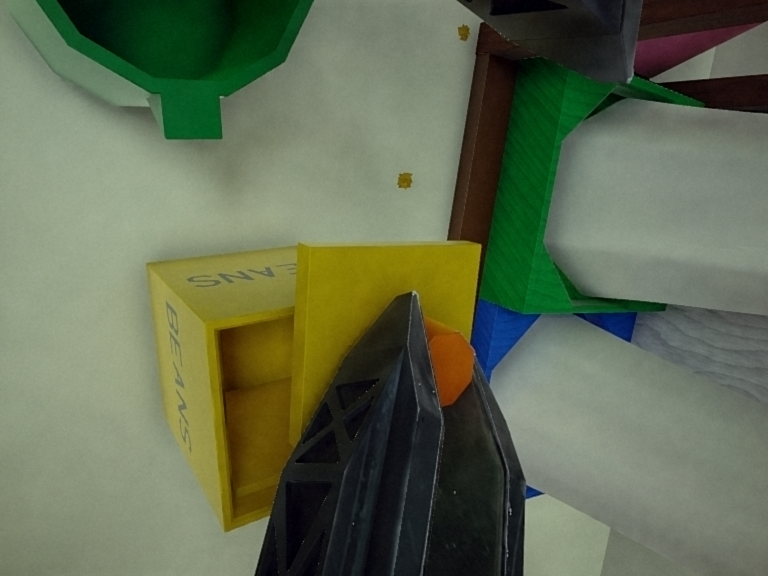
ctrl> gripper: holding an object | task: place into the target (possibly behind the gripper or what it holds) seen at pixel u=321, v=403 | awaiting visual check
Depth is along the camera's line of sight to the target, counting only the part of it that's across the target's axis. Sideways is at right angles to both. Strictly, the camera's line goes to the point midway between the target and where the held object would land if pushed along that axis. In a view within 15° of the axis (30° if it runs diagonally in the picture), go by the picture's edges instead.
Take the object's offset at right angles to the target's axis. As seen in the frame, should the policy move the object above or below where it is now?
Below
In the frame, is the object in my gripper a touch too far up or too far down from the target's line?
up
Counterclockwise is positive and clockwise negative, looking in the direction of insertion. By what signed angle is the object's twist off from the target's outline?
-5°
